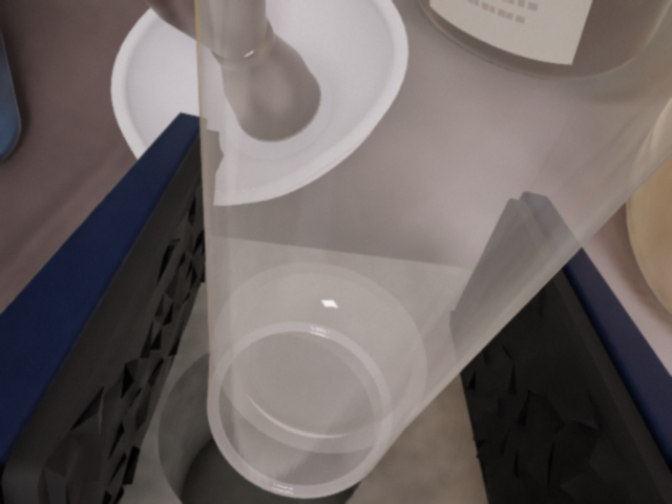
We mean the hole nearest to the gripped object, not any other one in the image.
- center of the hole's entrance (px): [269, 421]
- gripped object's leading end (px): [301, 403]
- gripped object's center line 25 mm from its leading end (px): [330, 327]
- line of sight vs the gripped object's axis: 28°
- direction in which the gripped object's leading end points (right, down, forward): [-0.22, 0.66, 0.72]
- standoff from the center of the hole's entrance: 2.9 mm
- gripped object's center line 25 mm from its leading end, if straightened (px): [310, 320]
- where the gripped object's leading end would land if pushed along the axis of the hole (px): [300, 410]
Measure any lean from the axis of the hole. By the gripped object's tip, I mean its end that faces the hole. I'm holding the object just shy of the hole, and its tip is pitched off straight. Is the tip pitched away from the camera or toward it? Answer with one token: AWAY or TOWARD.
AWAY
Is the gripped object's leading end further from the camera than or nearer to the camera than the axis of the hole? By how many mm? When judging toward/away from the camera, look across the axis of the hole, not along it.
2.4 mm further
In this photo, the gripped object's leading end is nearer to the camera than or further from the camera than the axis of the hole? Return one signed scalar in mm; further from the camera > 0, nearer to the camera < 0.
2.4
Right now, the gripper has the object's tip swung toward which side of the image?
Left
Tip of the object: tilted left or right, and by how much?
Left by 7°
